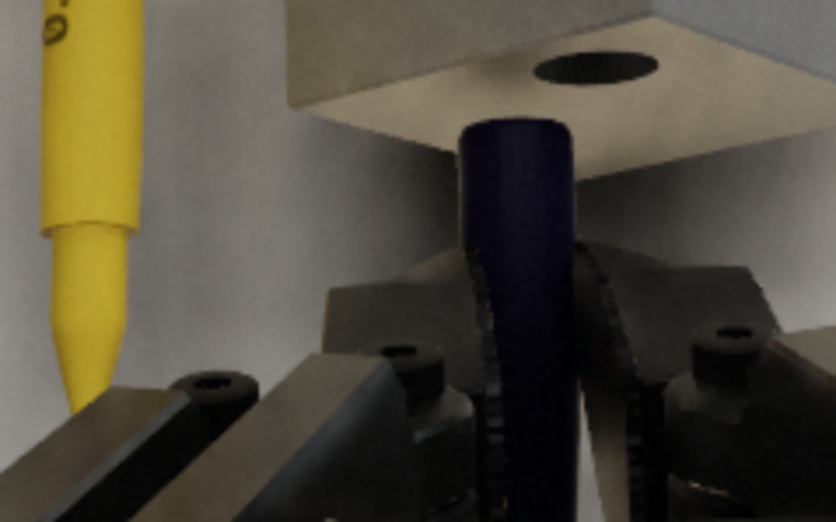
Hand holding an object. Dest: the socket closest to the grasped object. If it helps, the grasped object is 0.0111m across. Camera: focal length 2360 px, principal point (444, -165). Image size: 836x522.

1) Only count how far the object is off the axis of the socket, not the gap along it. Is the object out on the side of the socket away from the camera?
Yes
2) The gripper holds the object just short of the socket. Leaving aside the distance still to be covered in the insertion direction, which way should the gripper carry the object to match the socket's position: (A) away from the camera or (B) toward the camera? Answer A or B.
B
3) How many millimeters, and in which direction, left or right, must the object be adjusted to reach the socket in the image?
8.2 mm, right
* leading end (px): (514, 129)
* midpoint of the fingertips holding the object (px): (518, 270)
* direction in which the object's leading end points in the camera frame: [-0.03, -0.94, 0.35]
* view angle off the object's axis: 77°
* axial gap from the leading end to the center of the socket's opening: 4.9 mm
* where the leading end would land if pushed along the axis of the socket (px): (511, 80)
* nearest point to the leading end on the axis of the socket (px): (599, 118)
